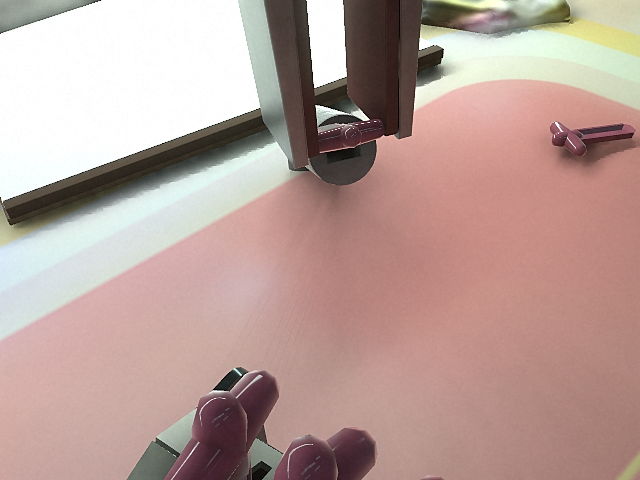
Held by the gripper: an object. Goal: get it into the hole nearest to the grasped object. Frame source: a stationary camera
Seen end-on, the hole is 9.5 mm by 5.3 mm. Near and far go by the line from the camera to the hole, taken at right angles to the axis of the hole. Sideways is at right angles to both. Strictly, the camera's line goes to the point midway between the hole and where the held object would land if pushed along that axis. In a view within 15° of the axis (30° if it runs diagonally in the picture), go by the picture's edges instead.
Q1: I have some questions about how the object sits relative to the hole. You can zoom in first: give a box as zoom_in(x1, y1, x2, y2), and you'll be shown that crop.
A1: zoom_in(270, 70, 400, 200)
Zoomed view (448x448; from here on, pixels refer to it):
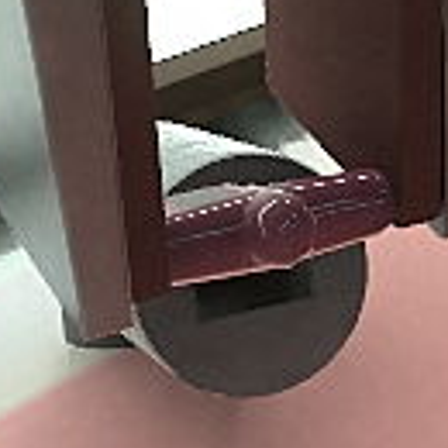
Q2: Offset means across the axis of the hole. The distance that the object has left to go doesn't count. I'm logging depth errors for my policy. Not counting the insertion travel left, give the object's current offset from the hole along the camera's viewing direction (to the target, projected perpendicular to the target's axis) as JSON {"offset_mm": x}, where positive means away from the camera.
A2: {"offset_mm": -8.3}
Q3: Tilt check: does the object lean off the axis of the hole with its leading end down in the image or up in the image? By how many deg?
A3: down, 2°
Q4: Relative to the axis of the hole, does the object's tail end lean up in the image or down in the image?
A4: up
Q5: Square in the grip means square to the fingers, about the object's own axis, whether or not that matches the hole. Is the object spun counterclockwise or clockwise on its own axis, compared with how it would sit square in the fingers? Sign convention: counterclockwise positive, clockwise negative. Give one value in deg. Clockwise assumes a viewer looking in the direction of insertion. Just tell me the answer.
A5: -1
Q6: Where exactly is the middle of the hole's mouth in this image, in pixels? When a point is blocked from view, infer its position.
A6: [251, 277]
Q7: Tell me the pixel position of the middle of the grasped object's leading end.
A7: [185, 205]
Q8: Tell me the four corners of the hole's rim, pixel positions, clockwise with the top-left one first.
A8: [190, 257], [301, 233], [312, 296], [201, 321]
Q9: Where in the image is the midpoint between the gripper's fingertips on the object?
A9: [222, 187]
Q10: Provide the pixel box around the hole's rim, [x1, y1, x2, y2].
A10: [190, 233, 312, 321]
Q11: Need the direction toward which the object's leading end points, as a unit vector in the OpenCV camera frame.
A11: [-0.22, -0.22, 0.95]
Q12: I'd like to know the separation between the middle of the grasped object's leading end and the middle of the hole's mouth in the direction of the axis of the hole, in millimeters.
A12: 3.2 mm
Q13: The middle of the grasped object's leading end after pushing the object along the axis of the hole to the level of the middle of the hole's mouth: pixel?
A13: [176, 201]
